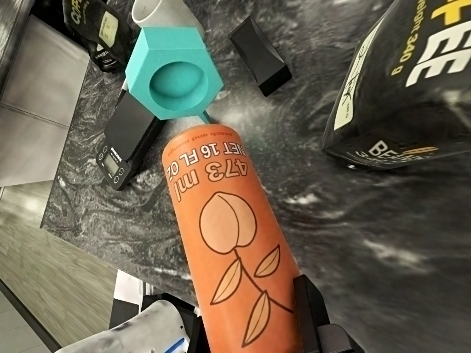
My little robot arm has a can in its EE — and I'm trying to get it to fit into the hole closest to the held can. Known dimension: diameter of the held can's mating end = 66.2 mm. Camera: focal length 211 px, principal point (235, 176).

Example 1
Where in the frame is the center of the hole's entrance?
(180, 88)

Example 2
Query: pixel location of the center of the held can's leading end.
(199, 143)

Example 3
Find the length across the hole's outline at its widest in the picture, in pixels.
59 px

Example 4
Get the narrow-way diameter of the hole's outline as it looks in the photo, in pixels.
49 px

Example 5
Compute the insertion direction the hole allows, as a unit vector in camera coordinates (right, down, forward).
[-0.34, -0.85, 0.40]

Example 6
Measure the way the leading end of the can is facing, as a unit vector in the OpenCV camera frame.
[-0.34, -0.86, 0.37]

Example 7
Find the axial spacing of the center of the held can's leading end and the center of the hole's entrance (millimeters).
98.8 mm

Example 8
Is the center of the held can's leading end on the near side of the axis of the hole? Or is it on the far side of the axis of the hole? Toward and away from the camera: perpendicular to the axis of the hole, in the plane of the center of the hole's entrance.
Near side

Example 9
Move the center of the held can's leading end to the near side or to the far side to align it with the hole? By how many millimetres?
Far side, 26.9 mm

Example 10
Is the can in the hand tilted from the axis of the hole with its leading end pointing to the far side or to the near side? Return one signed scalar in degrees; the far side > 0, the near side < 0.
-2
